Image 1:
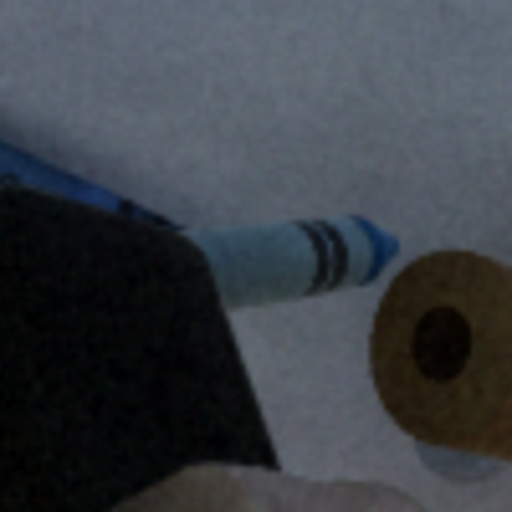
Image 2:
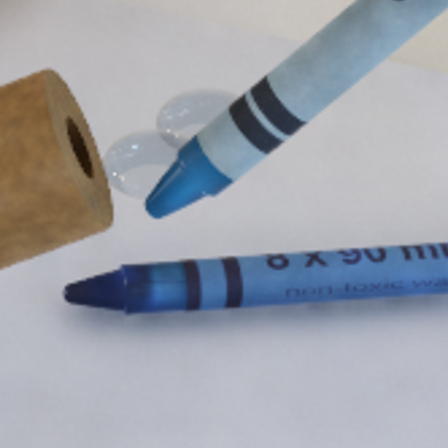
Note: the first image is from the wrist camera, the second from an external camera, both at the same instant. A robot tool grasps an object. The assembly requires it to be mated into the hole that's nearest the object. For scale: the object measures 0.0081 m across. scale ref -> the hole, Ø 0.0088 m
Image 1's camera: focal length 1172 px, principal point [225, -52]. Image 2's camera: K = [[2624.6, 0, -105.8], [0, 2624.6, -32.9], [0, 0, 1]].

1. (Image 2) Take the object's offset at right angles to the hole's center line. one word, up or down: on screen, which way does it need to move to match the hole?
up
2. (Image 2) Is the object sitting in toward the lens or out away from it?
out
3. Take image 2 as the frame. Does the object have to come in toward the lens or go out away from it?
in
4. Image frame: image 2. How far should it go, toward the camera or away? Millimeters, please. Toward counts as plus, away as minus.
+3.4 mm
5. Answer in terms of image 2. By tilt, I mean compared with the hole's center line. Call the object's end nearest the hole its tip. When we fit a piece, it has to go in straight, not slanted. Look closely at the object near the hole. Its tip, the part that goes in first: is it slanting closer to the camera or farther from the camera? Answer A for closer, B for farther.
B
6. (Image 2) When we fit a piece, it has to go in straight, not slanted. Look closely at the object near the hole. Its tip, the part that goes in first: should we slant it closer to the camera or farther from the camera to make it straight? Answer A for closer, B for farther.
A
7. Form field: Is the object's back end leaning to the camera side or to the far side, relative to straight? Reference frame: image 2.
The back end leans 11° to the camera side.
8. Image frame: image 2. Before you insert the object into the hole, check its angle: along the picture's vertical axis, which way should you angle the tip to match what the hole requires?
Up
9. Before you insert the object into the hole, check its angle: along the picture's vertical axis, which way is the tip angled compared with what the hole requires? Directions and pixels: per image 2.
Down
